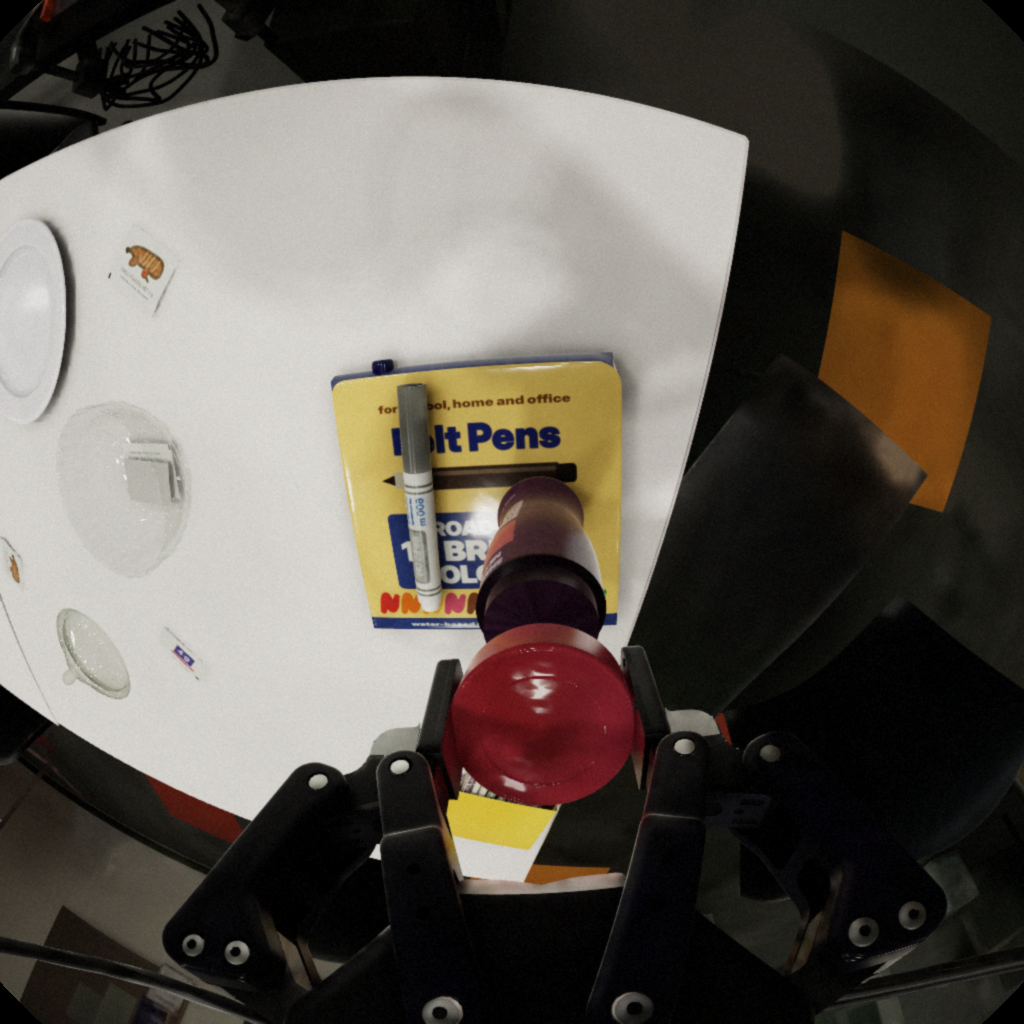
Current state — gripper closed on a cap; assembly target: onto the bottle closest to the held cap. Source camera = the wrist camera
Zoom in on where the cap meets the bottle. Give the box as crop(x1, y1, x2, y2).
crop(380, 460, 720, 800)
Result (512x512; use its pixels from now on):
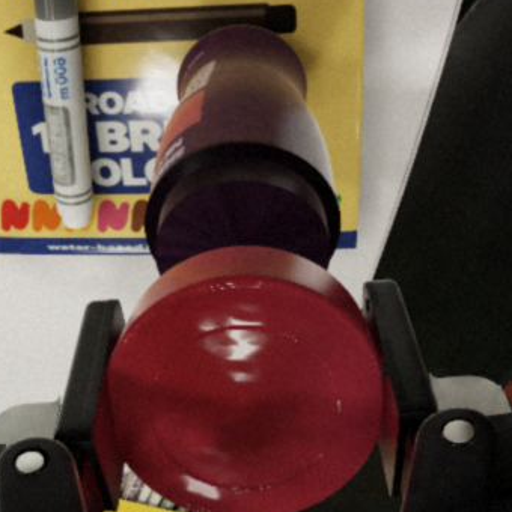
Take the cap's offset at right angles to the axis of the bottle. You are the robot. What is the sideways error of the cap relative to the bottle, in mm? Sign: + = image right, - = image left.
+0.8 mm
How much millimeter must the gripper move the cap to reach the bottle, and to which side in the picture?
0.8 mm to the left
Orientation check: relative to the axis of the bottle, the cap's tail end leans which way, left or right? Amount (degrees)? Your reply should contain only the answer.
Left, 0.9°
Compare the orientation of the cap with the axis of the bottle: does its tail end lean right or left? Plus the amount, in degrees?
Left, 0.9°
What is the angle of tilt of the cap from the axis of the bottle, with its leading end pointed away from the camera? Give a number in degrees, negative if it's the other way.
+20.9
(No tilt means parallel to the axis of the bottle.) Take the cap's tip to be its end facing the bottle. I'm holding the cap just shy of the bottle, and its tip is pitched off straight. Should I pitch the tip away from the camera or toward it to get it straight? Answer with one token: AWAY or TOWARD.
TOWARD
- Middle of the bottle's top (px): [242, 256]
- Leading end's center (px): [246, 364]
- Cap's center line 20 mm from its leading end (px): [244, 410]
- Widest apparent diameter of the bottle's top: 176 px
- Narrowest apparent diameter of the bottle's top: 142 px
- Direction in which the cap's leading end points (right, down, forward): [0.08, -0.02, 1.00]
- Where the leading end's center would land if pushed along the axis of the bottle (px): [246, 257]
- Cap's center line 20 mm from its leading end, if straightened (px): [246, 441]
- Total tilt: 20.9°
